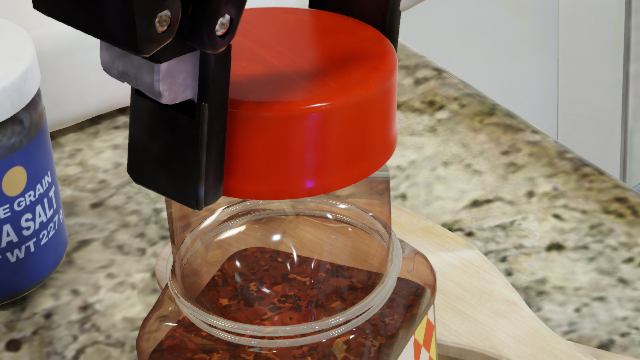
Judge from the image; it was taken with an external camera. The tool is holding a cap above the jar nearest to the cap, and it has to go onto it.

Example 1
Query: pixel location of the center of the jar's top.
[277, 184]
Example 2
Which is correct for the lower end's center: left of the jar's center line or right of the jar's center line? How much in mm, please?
Left, 0.2 mm
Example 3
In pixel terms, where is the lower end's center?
[272, 141]
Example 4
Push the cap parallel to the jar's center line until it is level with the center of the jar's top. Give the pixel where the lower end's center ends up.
[274, 165]
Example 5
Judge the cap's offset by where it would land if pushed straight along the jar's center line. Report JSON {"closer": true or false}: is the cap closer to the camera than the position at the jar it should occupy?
{"closer": false}
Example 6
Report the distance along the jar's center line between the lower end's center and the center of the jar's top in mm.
6.3 mm
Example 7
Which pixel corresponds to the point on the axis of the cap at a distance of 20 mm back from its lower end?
[271, 59]
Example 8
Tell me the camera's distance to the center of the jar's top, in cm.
38.3 cm
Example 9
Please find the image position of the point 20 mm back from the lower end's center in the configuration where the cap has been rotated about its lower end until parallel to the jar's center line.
[264, 64]
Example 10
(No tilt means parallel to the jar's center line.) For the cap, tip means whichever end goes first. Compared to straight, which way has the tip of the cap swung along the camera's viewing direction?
Toward the camera
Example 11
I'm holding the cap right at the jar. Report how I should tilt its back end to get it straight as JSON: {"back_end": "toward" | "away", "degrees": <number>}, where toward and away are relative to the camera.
{"back_end": "toward", "degrees": 6}
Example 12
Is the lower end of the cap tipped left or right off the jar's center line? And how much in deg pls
Left, 5 degrees
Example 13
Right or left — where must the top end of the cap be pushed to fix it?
It must be pushed to the left.
